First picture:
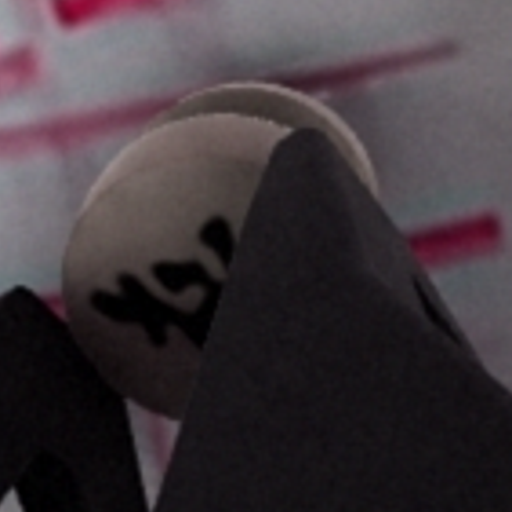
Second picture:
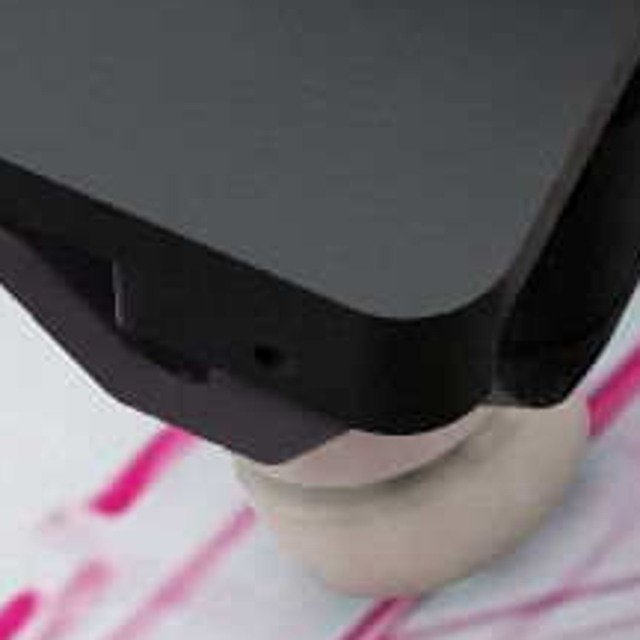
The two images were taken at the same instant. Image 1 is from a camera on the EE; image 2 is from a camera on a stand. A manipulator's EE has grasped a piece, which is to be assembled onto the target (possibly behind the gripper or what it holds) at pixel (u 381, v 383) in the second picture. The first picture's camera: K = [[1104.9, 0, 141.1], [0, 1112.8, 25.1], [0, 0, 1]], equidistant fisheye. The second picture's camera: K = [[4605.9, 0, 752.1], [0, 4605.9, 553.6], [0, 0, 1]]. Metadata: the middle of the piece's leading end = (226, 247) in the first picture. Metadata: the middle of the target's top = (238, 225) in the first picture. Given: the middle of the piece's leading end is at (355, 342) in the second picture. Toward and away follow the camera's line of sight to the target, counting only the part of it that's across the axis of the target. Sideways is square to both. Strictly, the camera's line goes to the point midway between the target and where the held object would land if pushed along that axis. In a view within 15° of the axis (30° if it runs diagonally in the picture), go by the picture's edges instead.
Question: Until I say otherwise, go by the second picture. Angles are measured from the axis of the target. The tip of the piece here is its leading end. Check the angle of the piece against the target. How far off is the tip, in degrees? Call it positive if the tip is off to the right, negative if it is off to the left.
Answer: -6°
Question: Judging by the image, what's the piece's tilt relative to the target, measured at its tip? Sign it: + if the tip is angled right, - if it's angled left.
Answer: -6°
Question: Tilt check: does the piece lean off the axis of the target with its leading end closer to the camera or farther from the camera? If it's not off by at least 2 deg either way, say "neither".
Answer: Farther
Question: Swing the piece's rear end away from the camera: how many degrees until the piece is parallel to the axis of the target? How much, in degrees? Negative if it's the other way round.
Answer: +16
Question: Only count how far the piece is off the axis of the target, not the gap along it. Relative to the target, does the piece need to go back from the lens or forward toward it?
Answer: Back from the lens, 1.1 mm.
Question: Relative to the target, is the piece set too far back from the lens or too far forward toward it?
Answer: Too far forward toward the lens, 1.1 mm.
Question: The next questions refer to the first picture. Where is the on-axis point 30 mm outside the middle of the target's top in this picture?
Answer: (171, 294)
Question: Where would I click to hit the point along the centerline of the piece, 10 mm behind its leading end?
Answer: (213, 302)
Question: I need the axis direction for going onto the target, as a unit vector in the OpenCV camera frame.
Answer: [0.24, 0.01, 0.97]
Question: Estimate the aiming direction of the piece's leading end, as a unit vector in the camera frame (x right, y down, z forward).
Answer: [0.18, -0.27, 0.95]
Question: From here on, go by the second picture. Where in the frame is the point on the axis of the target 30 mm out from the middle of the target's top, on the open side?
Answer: (211, 102)
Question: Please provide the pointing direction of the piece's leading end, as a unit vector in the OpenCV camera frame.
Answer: [0.15, 0.51, 0.85]
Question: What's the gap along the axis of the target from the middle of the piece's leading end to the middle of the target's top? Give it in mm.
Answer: 5.6 mm
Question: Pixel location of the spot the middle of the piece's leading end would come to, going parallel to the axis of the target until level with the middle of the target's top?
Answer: (385, 392)
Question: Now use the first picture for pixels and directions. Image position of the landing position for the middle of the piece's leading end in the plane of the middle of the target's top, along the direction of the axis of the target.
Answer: (236, 236)
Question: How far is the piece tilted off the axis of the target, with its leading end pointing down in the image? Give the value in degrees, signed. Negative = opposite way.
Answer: -17
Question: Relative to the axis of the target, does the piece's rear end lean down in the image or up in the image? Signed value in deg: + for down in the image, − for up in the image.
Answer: +17
